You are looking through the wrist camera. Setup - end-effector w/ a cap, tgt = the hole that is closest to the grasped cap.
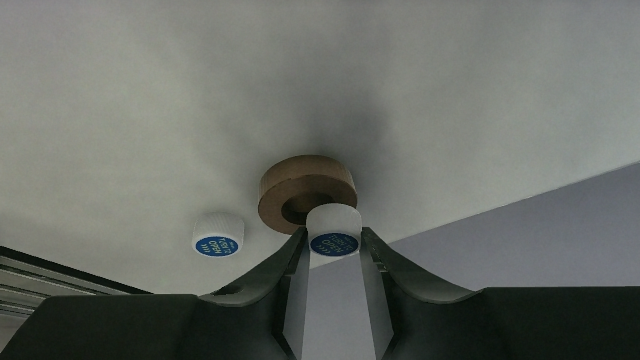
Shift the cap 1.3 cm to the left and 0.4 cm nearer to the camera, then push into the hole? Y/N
No. Tilt the cap's rear end 8.5° to the right, pivoting on its leading end. Then make that move, and push it straight in.
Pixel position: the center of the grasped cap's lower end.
[333, 219]
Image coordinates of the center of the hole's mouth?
[309, 209]
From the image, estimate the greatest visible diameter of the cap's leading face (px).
54
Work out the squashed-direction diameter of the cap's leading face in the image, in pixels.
30
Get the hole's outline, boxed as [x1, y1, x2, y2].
[281, 191, 336, 225]
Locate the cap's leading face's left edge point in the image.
[306, 220]
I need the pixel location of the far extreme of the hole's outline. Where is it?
[312, 224]
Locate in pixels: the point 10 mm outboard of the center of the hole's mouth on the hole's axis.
[310, 224]
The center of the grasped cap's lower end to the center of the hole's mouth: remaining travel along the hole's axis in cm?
0.7 cm
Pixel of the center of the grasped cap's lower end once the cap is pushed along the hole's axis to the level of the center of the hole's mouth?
[331, 209]
